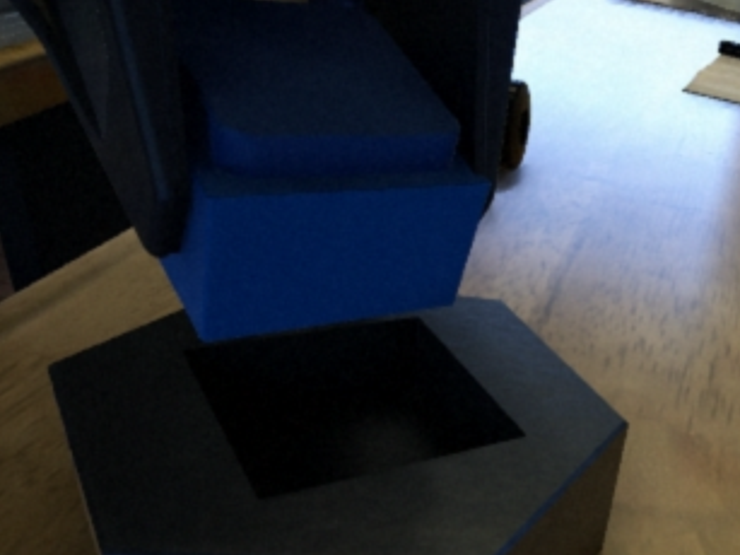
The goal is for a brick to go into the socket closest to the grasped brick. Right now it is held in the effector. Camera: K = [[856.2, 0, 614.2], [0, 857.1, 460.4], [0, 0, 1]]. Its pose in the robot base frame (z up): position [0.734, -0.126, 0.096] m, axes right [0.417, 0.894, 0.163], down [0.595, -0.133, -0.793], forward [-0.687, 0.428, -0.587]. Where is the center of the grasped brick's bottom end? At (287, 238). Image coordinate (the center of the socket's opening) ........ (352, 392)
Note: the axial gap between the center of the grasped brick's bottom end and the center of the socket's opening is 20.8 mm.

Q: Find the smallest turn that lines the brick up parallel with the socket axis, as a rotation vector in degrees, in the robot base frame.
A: [6, -15, 0]

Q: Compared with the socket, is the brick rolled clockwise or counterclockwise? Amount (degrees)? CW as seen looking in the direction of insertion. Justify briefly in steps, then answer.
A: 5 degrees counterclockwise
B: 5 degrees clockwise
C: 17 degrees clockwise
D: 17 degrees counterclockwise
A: Across its leading end, its midline runs from (151, 249) to (400, 228)
Matched to the socket, that would run from (148, 242) to (404, 235)
So it's rolled about 5° counterclockwise
Answer: A

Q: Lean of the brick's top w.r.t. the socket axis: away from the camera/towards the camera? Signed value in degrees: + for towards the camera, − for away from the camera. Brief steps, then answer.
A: If it were straight, the brick would be seen about 66° from end-on
It's seen about 52° from end-on
Its top leans 66 - 52 = 14° towards the camera, so its leading end points away from the camera
Answer: +14

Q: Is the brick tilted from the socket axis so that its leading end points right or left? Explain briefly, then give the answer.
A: Leading end at (287, 238)
20 mm back along its center line: (303, 96)
If it were straight, that would be at (276, 74)
The difference has a component of 27.2 px right
At about 9.4 px/mm, that's 27.2 / 9.4 = 2.9 mm
Its top leans asin(2.9 / 20) = 8° that way, so its leading end points left
Answer: left

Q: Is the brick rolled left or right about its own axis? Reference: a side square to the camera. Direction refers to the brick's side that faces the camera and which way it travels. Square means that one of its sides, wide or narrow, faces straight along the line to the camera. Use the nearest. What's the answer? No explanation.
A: right

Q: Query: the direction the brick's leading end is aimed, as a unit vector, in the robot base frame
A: [-0.26, -0.11, -0.96]

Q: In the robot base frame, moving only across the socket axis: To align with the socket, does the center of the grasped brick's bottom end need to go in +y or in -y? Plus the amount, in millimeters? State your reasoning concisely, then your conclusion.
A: Move right ≈ 7.5 mm, along [0.15, 0.99, 0.00]
Move away from the camera ≈ -4.7 mm, along [-0.99, 0.15, 0.00]
y: 7.5 × 0.99 + -4.7 × 0.15 = 6.7 mm
Answer: +y, 6.7 mm

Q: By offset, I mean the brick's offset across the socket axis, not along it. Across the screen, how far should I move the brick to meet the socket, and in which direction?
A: 7.5 mm to the right

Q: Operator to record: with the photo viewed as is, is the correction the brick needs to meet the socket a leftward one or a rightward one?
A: Rightward

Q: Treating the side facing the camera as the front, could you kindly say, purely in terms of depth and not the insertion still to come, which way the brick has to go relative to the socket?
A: Toward the front

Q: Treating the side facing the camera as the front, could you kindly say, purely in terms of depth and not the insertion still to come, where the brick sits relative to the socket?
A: Behind it

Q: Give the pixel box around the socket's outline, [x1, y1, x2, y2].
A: [181, 316, 527, 501]

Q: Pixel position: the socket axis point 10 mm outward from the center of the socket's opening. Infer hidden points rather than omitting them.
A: (351, 330)

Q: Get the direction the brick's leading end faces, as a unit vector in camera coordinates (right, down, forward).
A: [-0.36, 0.62, 0.70]

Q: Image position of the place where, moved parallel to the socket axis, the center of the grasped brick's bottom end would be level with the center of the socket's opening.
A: (296, 375)
